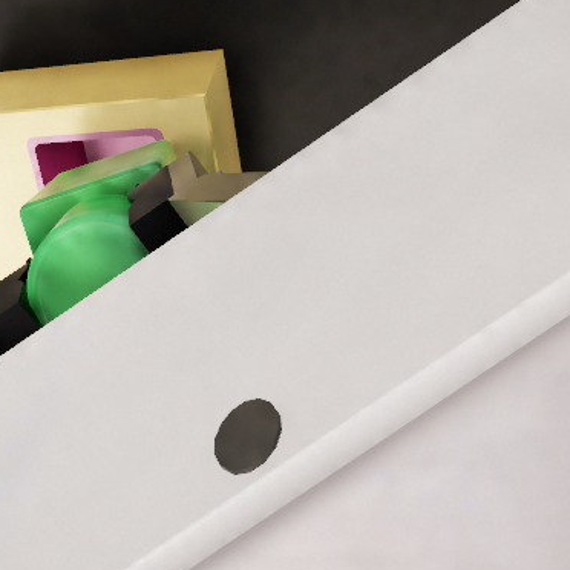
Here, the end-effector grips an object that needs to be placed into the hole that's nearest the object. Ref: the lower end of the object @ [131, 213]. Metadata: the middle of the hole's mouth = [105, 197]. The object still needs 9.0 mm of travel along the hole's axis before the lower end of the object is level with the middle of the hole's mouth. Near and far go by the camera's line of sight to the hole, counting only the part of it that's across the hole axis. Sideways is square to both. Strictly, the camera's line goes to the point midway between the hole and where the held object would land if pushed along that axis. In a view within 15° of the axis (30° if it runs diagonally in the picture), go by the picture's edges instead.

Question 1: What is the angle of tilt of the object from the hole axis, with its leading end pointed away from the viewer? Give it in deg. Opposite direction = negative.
21
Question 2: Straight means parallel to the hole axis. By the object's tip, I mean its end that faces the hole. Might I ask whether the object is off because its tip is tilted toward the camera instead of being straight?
No
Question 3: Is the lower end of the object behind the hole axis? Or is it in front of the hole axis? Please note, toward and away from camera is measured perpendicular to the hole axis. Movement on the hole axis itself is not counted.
in front
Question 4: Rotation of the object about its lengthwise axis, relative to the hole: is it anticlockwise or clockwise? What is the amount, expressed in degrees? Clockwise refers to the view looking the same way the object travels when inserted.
11 degrees anticlockwise
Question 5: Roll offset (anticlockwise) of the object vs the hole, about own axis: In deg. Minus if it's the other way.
11
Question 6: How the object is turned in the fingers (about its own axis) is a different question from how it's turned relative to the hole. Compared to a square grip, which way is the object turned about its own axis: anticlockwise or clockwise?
clockwise
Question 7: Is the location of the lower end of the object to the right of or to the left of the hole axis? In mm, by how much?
8 mm right
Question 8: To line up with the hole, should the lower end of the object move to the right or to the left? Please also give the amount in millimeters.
8 mm left
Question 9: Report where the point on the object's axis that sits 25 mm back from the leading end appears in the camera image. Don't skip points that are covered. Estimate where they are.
[118, 241]
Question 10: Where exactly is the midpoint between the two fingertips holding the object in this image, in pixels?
[104, 251]
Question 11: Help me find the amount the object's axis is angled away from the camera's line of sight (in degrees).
15
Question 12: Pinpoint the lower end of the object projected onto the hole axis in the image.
[95, 215]
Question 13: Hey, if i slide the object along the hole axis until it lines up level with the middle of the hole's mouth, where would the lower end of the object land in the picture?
[139, 195]
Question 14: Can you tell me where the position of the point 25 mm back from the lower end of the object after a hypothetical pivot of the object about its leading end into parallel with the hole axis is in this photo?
[102, 275]
